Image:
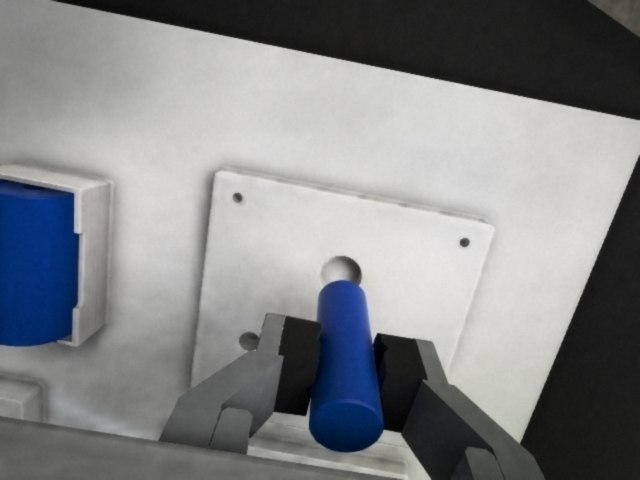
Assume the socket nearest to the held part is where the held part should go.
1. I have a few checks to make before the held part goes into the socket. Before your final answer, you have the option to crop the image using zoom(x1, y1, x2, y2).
zoom(180, 160, 470, 450)
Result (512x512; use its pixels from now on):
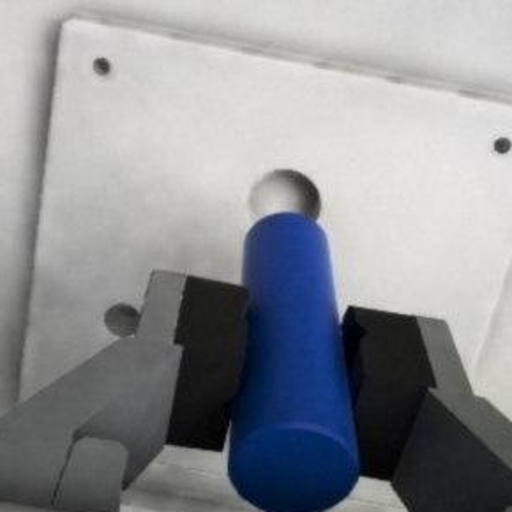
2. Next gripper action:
Swing the held part's back end 8.8° toward the viewer, pivoting on its leading end. Shift the held part 2.8 mm away from the viewer. Then slide it straight in.
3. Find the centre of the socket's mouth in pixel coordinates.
x=283, y=205
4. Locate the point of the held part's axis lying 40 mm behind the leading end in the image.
x=291, y=415
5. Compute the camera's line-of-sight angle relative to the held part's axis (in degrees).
33.4°
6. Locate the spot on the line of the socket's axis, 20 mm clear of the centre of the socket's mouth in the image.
x=284, y=240
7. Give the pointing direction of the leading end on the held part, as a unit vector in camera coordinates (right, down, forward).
[0.03, -0.41, 0.91]
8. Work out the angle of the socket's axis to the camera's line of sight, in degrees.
21.0°
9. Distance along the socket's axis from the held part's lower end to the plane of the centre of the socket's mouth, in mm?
29.5 mm
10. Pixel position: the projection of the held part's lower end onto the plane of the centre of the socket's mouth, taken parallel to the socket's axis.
x=283, y=193
